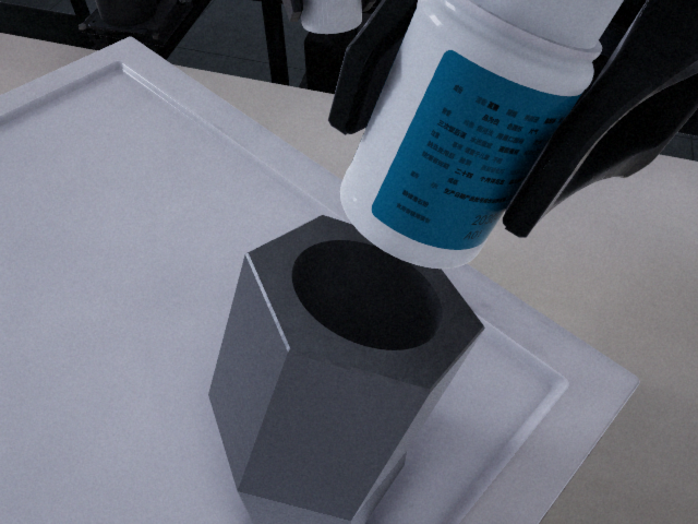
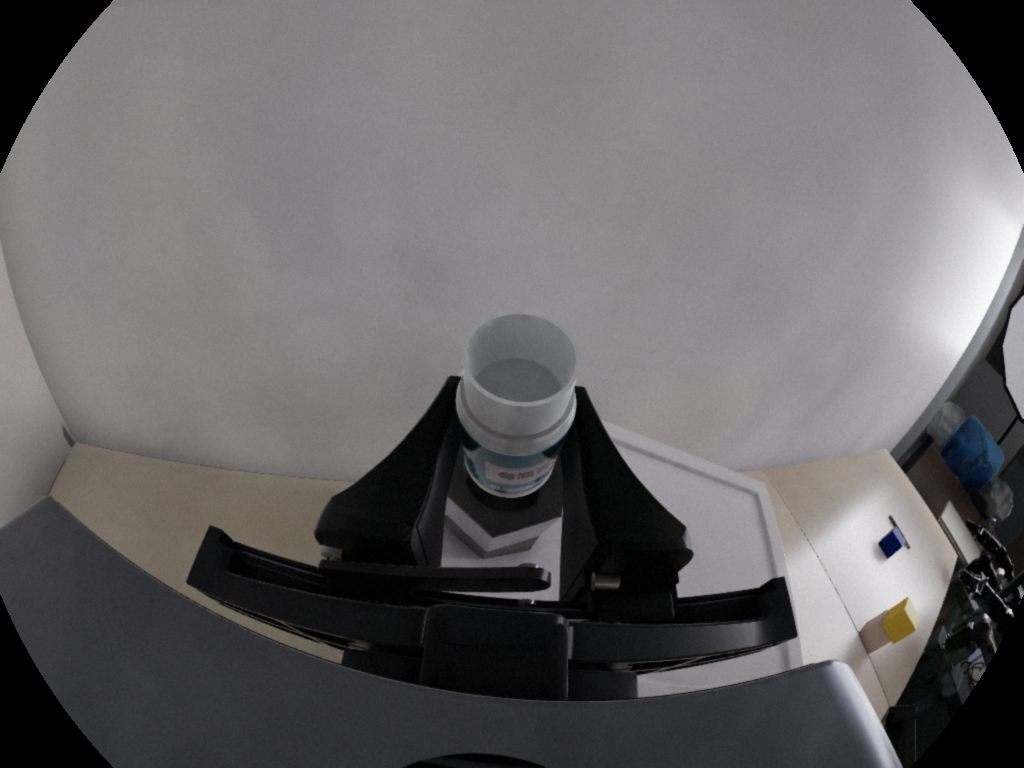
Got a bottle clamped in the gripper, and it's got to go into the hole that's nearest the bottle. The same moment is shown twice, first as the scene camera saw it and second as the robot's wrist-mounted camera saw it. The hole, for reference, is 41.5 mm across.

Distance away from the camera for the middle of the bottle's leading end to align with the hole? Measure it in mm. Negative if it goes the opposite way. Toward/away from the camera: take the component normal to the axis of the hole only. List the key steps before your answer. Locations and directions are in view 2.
View 2: leading end at (509, 456), hole at (508, 469)
View 1: leading end at (408, 219), hole at (368, 290)
Let g be the gap along the axis, d the offset away from view 2's camera, and s the offset to the right in view 2
s ≈ -1.0 mm
In view 2 it looks 5.2 mm out along the axis: 0.33 g + 0.94 d + 0.01 s = 5.2
In view 1 it looks 19.5 mm out along the axis: 0.79 g - 0.56 d + 0.23 s = 19.5
Solving: g = 23.1 mm, d = -2.6 mm
Final answer: 2.6
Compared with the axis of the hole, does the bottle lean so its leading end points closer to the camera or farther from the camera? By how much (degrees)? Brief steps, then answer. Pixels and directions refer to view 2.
Leading end at (509, 456)
50 mm back along its center line: (517, 392)
If it were straight, that would be at (526, 396)
The difference has a component of 1.4 px farther from the camera
At about 2.92 px/mm, that's 1.4 / 2.92 = 0.5 mm
Its tail end leans asin(0.5 / 50) = 1° that way, so its leading end points closer to the camera
Final answer: 1 degree closer
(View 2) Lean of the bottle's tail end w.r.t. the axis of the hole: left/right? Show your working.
Leading end at (509, 456)
50 mm back along its center line: (517, 392)
If it were straight, that would be at (526, 396)
The difference has a component of 10.1 px left
At about 3.4 px/mm, that's 10.1 / 3.4 = 3.0 mm
Its tail end leans asin(3.0 / 50) = 3° that way, so its leading end points right
Final answer: Left
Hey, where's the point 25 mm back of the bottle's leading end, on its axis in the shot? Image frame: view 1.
(455, 131)
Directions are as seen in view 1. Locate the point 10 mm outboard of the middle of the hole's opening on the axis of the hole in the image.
(381, 261)
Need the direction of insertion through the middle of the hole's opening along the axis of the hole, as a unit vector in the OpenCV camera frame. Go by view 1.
[-0.30, 0.75, 0.58]
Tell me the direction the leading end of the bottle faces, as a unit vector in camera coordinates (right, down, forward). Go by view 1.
[-0.34, 0.72, 0.61]
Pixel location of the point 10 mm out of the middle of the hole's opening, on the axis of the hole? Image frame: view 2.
(510, 461)
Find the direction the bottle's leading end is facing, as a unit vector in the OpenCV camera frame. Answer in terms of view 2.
[-0.05, 0.54, 0.84]
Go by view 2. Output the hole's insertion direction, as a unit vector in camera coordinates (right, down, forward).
[-0.11, 0.52, 0.85]
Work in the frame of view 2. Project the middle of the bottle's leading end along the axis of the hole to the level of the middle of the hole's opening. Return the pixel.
(504, 473)
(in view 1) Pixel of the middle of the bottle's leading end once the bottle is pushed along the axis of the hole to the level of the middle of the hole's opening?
(377, 288)
